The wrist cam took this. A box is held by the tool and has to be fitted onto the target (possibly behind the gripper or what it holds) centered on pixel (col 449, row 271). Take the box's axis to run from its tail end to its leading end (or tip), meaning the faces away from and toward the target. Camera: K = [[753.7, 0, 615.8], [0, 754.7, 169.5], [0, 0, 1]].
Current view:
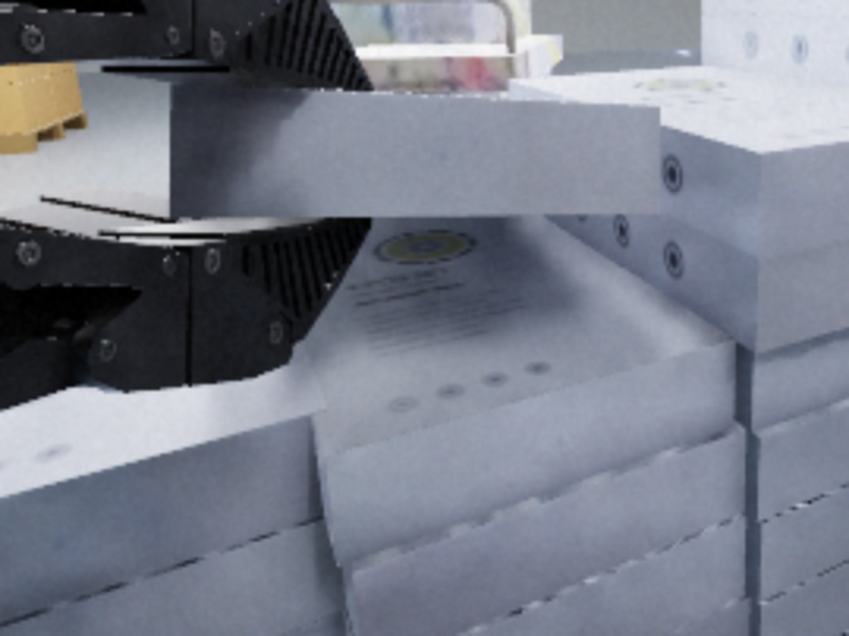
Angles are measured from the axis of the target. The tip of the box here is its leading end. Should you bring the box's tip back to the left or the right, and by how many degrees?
The right, 5°

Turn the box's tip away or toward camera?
away

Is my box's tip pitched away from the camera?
No.

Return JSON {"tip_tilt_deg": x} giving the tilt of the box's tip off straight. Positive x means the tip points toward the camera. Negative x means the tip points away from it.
{"tip_tilt_deg": 12}

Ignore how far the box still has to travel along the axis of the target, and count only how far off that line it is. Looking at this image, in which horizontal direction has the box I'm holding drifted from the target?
To the left.
